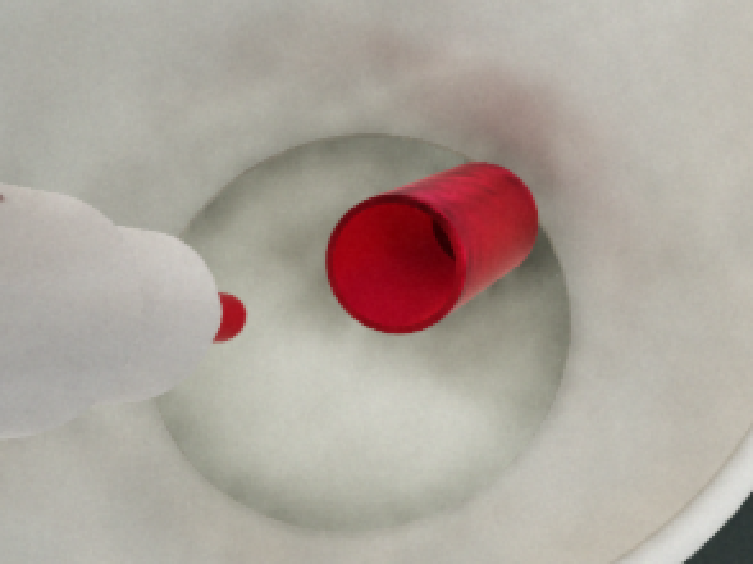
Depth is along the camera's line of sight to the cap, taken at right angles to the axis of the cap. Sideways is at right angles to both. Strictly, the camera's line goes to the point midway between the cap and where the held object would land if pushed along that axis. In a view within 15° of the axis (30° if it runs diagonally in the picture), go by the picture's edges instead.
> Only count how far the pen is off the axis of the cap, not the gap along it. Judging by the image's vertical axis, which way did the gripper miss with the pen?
Up

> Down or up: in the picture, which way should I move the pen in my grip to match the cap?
down

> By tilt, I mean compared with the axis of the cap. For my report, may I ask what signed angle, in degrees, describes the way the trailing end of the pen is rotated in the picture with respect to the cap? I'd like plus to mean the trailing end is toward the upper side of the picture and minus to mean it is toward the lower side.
+13°

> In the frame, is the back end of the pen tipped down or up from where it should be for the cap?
up

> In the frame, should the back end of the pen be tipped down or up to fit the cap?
down

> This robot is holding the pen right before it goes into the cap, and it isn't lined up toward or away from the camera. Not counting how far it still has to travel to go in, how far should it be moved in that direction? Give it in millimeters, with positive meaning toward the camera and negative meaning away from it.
+1 mm

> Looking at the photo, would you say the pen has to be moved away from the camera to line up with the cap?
No

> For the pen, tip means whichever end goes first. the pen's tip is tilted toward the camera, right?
no
